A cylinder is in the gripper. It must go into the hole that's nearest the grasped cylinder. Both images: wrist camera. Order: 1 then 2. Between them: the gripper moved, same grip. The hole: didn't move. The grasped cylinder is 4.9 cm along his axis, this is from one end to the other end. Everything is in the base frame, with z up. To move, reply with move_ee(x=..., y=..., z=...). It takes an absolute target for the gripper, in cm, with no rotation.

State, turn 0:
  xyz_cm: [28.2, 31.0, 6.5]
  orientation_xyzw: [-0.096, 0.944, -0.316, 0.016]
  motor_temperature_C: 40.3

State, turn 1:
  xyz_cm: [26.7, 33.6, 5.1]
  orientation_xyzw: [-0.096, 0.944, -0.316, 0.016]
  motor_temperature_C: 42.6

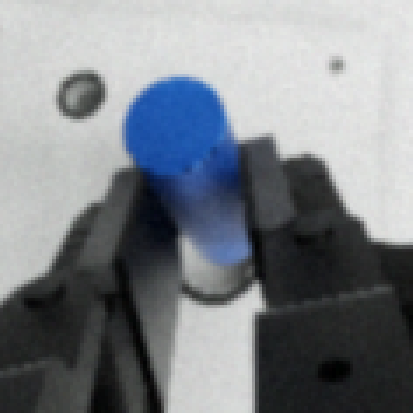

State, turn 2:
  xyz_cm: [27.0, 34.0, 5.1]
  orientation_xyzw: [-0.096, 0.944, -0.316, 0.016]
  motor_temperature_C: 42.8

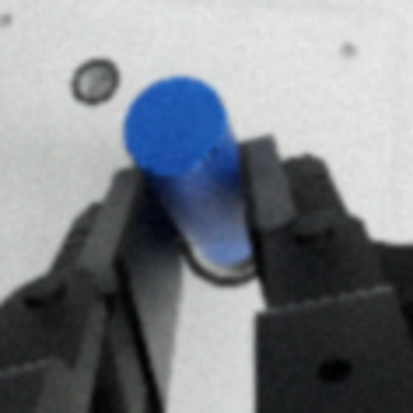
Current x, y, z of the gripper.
[27.0, 34.0, 5.1]
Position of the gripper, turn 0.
[28.2, 31.0, 6.5]
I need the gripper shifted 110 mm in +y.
move_ee(x=27.0, y=45.0, z=5.1)
